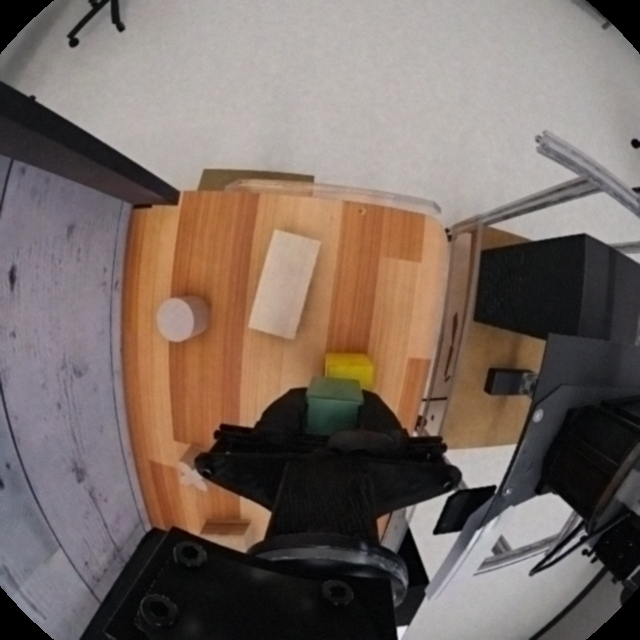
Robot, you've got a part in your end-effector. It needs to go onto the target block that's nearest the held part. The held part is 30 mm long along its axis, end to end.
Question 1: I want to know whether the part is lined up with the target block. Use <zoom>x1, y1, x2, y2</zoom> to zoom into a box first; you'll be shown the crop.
<zoom>270, 320, 400, 450</zoom>
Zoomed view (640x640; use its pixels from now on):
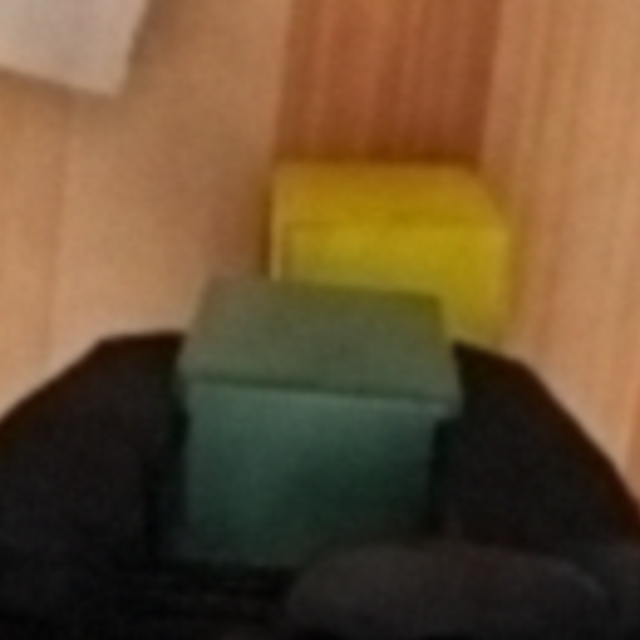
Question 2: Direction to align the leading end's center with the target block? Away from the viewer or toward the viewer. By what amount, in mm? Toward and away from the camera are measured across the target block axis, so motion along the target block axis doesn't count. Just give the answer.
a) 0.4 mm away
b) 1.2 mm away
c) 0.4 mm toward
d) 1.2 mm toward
d
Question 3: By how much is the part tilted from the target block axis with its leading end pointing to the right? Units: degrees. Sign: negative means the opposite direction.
5
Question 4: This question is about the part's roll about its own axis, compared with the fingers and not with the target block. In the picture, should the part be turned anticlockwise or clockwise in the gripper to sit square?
anticlockwise
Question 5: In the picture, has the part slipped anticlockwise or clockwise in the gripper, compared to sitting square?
clockwise
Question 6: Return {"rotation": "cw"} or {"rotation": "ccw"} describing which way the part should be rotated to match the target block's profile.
{"rotation": "ccw"}
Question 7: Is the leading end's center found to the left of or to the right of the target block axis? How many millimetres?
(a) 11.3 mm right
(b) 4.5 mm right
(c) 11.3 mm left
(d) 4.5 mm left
c
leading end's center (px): [311, 390]
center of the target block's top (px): [393, 329]
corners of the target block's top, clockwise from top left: [281, 219], [514, 221], [497, 431], [274, 431]
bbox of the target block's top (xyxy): [274, 219, 514, 431]
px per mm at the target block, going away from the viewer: 7.4
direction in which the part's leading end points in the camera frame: [0.07, -0.14, 0.99]
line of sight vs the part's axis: 24°
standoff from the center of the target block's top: 10.2 mm
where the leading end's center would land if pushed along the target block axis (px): [307, 358]
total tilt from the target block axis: 5°
